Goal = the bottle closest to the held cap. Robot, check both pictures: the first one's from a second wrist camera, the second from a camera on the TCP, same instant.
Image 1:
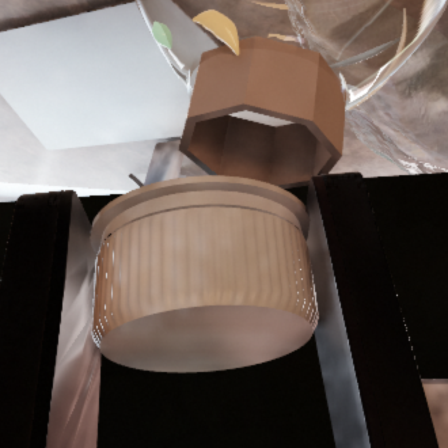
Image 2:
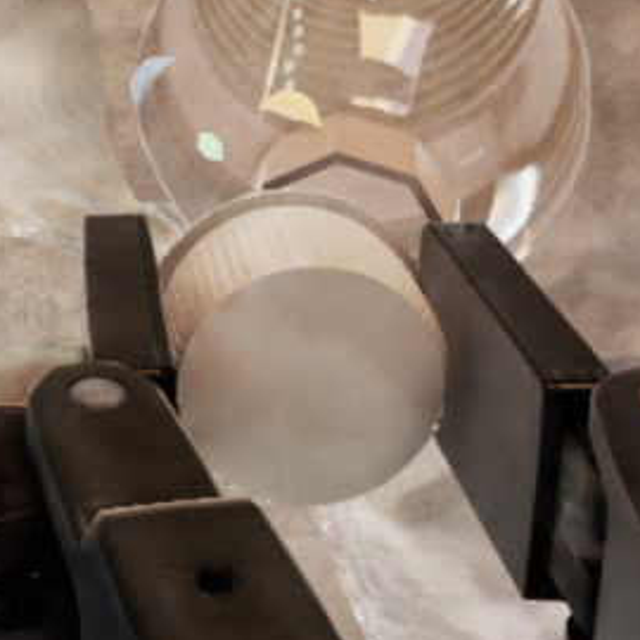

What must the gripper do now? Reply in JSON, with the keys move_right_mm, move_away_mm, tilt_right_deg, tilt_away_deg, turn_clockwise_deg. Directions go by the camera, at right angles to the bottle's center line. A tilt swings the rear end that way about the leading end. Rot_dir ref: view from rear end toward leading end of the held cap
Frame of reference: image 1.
{"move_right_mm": 5.9, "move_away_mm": -3.3, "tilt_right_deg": -13, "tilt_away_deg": 6, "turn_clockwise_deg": 0}
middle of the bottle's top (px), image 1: (257, 152)
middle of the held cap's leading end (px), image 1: (202, 231)
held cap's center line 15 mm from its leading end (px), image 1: (207, 338)
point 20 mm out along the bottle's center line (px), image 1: (237, 284)
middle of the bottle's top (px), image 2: (346, 248)
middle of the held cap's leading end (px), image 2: (284, 316)
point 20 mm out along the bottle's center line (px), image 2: (341, 338)
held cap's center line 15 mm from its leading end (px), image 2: (309, 385)
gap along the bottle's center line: 12 mm
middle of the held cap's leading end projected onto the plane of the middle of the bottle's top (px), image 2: (291, 262)
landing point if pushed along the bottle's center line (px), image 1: (217, 156)
